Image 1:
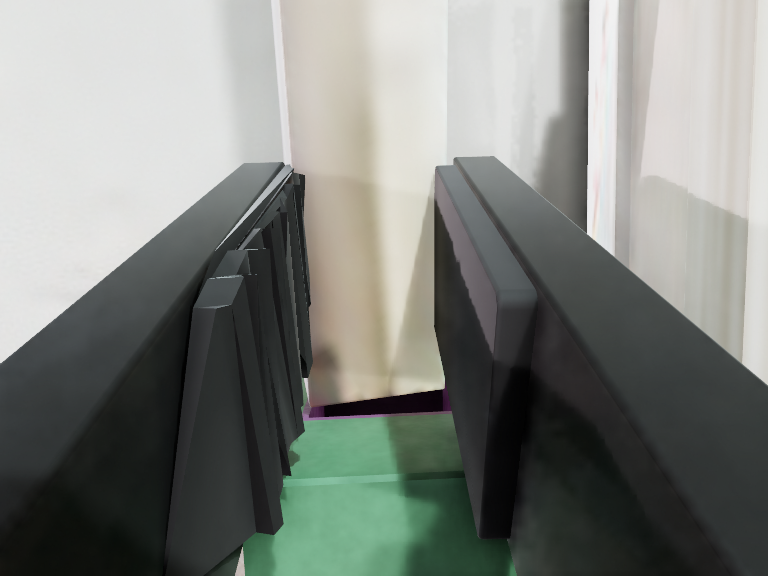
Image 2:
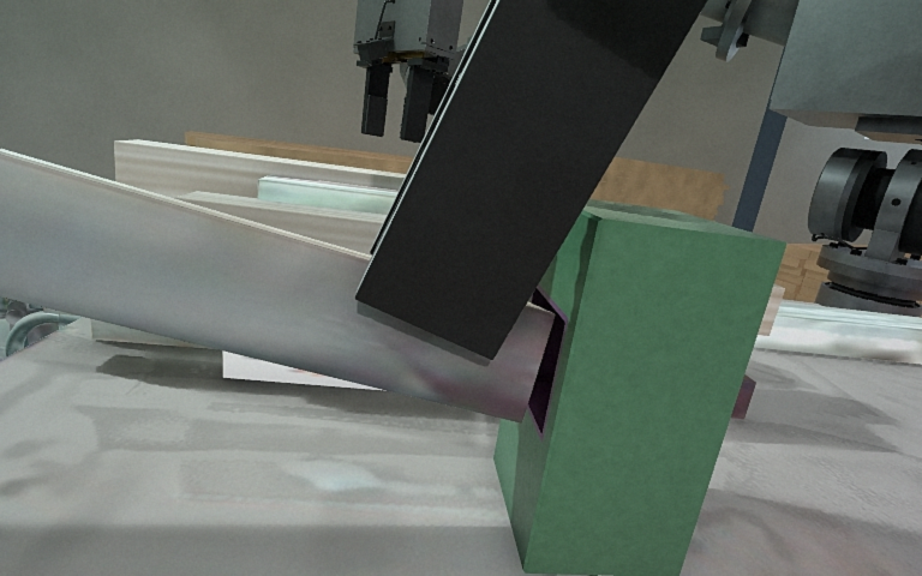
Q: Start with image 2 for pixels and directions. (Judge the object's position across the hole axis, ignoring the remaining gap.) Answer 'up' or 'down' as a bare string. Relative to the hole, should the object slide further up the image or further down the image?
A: up
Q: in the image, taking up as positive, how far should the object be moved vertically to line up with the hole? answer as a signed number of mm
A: +1 mm
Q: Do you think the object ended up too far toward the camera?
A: Yes
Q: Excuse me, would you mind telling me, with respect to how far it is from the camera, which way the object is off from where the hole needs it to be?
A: Too near the camera
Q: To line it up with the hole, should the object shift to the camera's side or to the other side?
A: the other side
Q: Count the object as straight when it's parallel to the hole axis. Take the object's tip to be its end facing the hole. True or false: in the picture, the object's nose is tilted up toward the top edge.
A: False
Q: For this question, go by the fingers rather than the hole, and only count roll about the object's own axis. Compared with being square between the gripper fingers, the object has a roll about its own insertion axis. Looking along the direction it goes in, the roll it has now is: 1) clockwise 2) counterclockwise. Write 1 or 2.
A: 2
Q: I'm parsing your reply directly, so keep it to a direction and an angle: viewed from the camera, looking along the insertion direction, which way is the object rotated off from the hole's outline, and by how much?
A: counterclockwise 12°
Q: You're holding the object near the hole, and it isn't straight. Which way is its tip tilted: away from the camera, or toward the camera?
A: away
